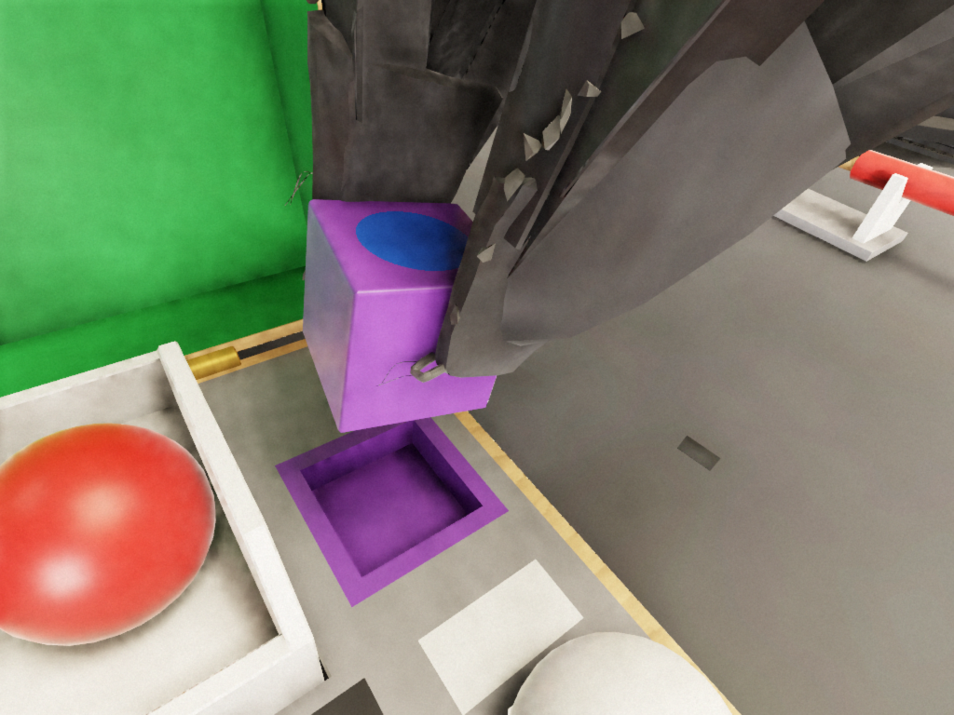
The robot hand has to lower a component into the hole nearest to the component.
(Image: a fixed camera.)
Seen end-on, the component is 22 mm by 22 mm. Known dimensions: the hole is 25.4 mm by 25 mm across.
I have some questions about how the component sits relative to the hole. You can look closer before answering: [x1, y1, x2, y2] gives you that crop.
[80, 205, 590, 715]
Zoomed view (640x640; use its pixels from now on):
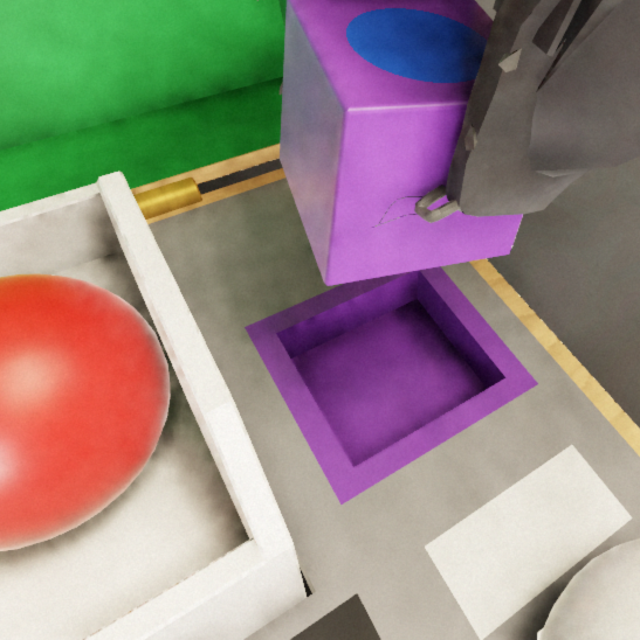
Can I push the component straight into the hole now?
Not yet. Tilt the component's back end 8° left and 3° toward the camera, pivoting on its bottom. Roll it 10° counterclockwise, as seen from its back end. Then push it straight in.
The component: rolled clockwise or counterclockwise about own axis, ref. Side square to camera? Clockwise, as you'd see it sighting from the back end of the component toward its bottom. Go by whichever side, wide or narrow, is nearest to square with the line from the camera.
counterclockwise
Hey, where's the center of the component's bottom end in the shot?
(392, 207)
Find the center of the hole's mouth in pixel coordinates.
(390, 355)
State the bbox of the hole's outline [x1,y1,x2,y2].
[277, 268, 506, 468]
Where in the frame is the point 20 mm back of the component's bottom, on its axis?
(419, 60)
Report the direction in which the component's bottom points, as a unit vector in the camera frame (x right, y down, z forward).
[-0.23, 0.76, 0.60]
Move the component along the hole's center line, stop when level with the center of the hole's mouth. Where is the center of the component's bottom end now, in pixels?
(392, 355)
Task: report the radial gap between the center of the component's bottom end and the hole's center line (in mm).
0 mm
